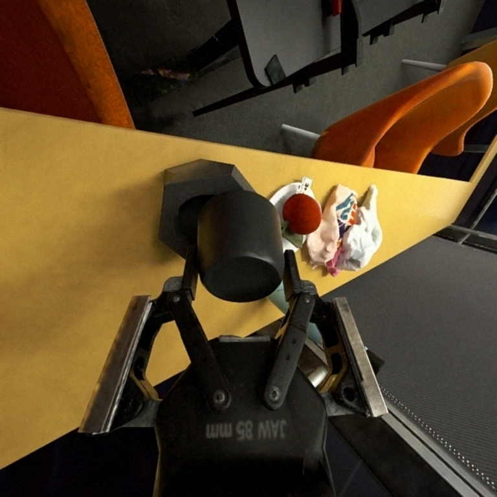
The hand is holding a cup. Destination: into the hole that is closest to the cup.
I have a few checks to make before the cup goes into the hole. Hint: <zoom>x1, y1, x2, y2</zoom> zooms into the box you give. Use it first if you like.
<zoom>130, 100, 350, 320</zoom>
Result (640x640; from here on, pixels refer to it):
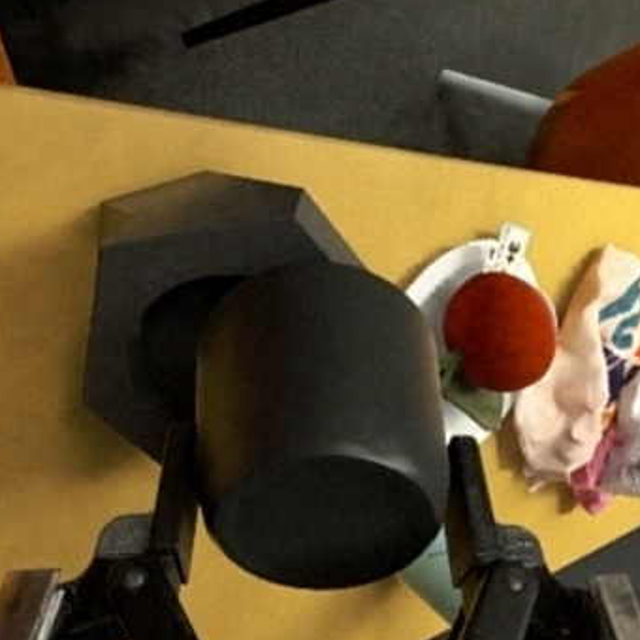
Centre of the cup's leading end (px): (318, 369)
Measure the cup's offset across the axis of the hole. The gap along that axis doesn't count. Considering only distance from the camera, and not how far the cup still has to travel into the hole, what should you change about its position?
Move it farther from the camera
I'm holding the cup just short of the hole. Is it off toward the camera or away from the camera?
It's off toward the camera.
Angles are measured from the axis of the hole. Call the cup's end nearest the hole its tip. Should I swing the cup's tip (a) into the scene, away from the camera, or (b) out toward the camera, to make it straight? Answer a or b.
a
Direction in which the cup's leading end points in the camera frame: [-0.05, -0.67, 0.74]
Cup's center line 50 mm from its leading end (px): (321, 476)
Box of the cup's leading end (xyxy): [198, 259, 436, 452]
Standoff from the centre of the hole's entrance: 8.2 mm
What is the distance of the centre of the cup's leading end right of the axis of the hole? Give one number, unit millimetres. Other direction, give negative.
25.4
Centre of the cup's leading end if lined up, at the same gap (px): (238, 394)
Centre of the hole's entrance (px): (242, 382)
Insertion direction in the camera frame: [0.01, -0.58, 0.81]
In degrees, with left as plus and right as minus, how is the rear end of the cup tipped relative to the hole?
-5°
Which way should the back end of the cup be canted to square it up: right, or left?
It should be canted left.
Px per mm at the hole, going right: 2.8
